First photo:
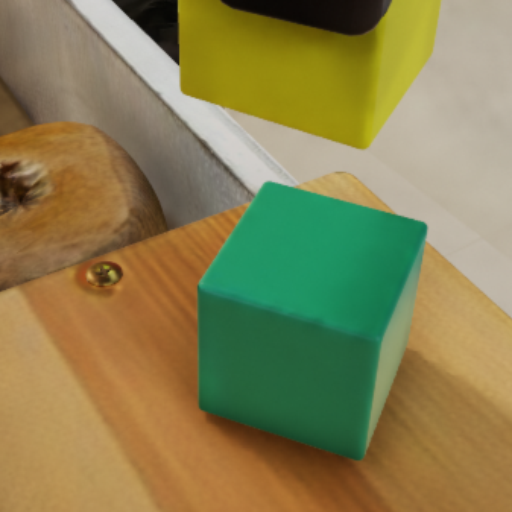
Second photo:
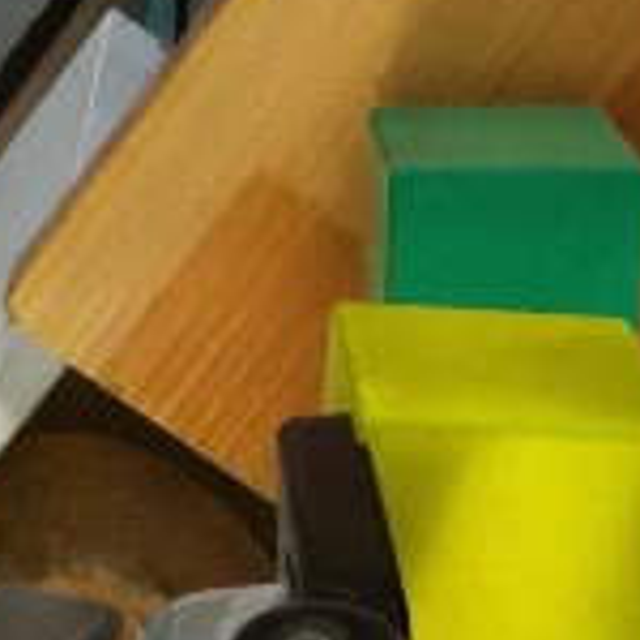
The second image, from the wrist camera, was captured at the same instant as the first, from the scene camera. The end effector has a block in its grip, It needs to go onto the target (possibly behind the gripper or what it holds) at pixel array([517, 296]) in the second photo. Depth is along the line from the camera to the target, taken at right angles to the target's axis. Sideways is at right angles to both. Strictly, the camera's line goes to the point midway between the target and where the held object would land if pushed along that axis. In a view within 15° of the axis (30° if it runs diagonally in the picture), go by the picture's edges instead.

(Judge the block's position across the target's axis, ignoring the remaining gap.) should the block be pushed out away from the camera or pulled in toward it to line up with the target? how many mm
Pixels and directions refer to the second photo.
pulled in toward the camera, 2.3 mm

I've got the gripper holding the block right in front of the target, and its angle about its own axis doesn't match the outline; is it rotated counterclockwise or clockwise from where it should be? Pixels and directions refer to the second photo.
It's rotated 4° clockwise from where it should be.

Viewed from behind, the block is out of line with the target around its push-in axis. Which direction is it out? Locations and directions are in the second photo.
Clockwise

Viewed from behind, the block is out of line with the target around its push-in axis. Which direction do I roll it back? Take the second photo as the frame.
Counterclockwise

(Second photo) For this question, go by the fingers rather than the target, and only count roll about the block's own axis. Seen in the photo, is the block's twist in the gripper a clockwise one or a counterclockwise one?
It's a clockwise twist.

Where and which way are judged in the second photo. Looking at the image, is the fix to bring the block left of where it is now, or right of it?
The fix is to bring it right.
